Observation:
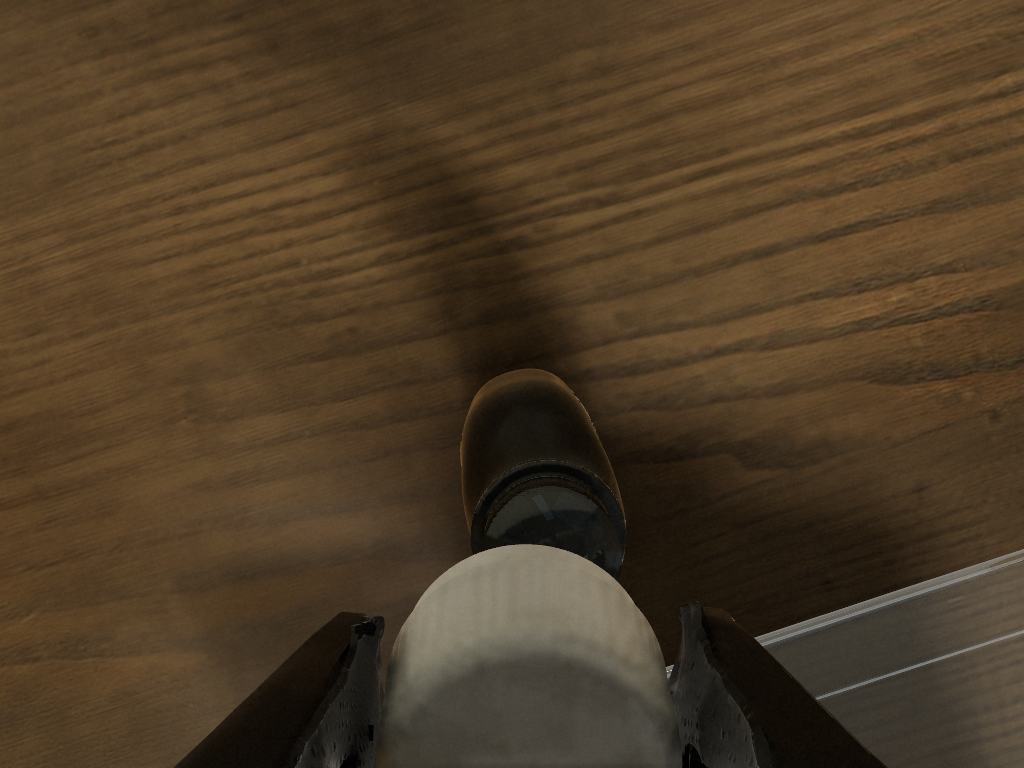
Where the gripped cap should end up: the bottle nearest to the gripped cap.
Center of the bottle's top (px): (551, 559)
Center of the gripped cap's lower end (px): (525, 657)
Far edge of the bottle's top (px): (558, 628)
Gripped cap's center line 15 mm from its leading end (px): (528, 736)
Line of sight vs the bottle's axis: 16°
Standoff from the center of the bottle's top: 46.3 mm
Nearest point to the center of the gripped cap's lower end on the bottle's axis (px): (569, 671)
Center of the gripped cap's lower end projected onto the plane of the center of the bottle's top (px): (521, 550)
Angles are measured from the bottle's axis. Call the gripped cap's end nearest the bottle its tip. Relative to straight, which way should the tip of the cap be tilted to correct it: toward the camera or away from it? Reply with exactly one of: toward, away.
away
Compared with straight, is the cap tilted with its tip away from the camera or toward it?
It's tilted with its tip toward the camera.
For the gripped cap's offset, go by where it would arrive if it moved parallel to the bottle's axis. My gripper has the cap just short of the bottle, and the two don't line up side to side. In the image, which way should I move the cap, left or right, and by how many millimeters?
Right, 5.0 mm
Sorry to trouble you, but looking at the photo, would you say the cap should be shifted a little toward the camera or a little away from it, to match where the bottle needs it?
away
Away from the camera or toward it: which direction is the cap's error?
Toward the camera.
